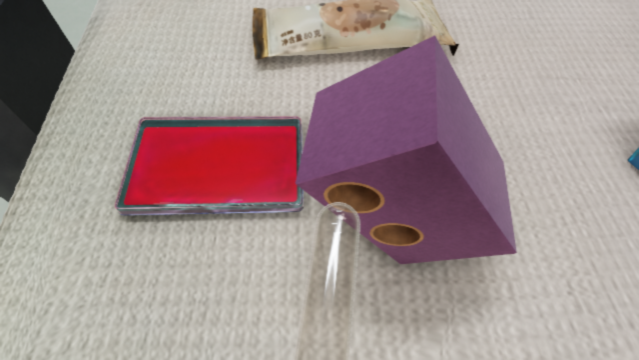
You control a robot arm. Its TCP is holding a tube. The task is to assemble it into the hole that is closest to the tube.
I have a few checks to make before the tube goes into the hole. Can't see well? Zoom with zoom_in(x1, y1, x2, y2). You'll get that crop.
zoom_in(240, 140, 460, 360)
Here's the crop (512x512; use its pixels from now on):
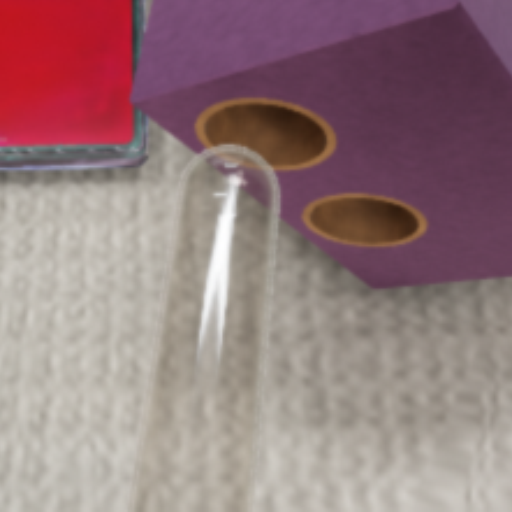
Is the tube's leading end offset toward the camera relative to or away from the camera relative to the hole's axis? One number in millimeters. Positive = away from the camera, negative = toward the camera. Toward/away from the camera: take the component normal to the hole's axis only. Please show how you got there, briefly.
Leading end at (234,151), hole at (264,136)
Gap along the axis ≈ 5.4 mm
Pushed straight in, it lands at (237,128)
Its miss has a component of 4.3 px toward the camera
Scale that way ≈ 2.47 px/mm
Offset = 4.3 / 2.47 = 1.7 mm
Answer: -1.7
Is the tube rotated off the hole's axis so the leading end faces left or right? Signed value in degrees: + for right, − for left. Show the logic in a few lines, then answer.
Leading end at (234,151)
50 mm back along its center line: (201,414)
If it were straight, that would be at (195,413)
The difference has a component of 6.0 px right
At about 6.01 px/mm, that's 6.0 / 6.01 = 1.0 mm
Its tail end leans asin(1.0 / 50) = 1° that way, so its leading end points left
Answer: -1
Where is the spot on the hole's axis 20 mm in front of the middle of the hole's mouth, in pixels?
(253,227)
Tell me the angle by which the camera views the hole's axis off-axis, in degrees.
60°
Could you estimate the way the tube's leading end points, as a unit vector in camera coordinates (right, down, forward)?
[0.14, -0.83, 0.54]
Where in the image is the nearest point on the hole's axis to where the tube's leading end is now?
(262,159)
